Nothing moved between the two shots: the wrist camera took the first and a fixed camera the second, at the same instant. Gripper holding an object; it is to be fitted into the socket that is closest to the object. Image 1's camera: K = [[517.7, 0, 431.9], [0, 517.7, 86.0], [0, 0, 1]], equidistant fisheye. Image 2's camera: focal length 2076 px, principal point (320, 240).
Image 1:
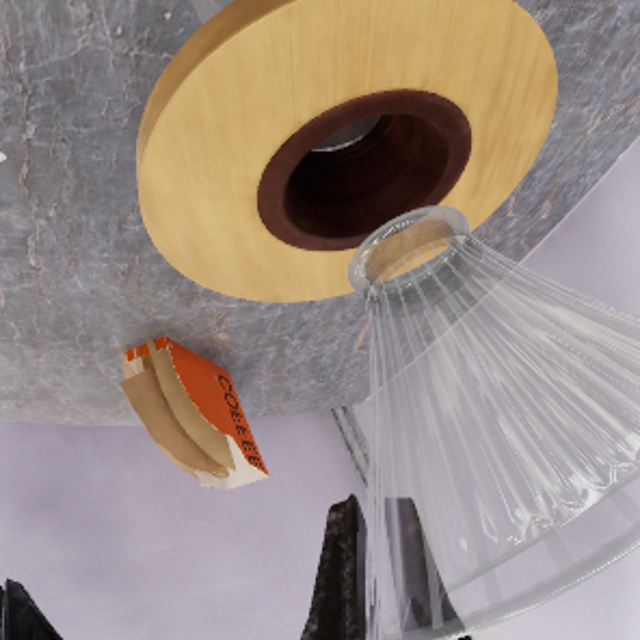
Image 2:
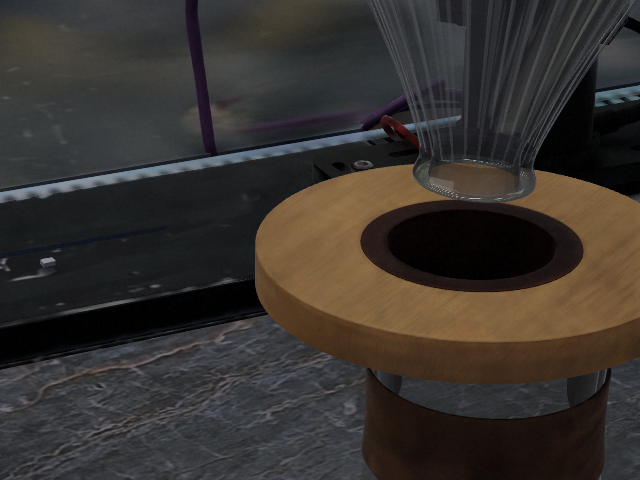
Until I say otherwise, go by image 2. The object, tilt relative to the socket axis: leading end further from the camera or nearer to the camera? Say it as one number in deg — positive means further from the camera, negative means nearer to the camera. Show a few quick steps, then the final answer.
Leading end at (473, 181)
30 mm back along its center line: (485, 75)
If it were straight, that would be at (479, 76)
The difference has a component of 1.3 px further from the camera
At about 1.27 px/mm, that's 1.3 / 1.27 = 1.0 mm
Its back end leans asin(1.0 / 30) = 2° that way, so its leading end points nearer to the camera
=> -2

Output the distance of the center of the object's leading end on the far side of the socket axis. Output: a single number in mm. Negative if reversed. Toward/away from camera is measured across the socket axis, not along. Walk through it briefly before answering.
Image 2: leading end at (473, 181), socket at (471, 243)
Image 1: leading end at (407, 250), socket at (370, 182)
Let g be the gap along the axis, d the offset away from image 2's camera, and s the offset to the right in image 2
s ≈ -0.3 mm
In image 2 it looks 16.8 mm out along the axis: 0.91 g + 0.41 d = 16.8
In image 1 it looks 19.8 mm out along the axis: 0.81 g - 0.59 d - 0.08 s = 19.8
Solving: g = 20.7 mm, d = -5.0 mm
=> -5.0

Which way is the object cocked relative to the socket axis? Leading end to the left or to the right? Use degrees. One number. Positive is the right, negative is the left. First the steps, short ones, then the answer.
Leading end at (473, 181)
30 mm back along its center line: (485, 75)
If it were straight, that would be at (479, 76)
The difference has a component of 6.5 px to the right
At about 3.78 px/mm, that's 6.5 / 3.78 = 1.7 mm
Its back end leans asin(1.7 / 30) = 3° that way, so its leading end points to the left
=> -3
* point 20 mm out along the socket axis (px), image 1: (400, 240)
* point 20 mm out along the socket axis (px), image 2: (475, 176)
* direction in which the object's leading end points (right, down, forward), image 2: [-0.08, 0.92, 0.38]
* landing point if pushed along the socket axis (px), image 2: (470, 250)
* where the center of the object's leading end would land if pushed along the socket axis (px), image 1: (376, 191)

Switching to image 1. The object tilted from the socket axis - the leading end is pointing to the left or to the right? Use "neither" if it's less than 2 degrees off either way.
left

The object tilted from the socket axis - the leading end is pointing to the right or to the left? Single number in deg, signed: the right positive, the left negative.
-3
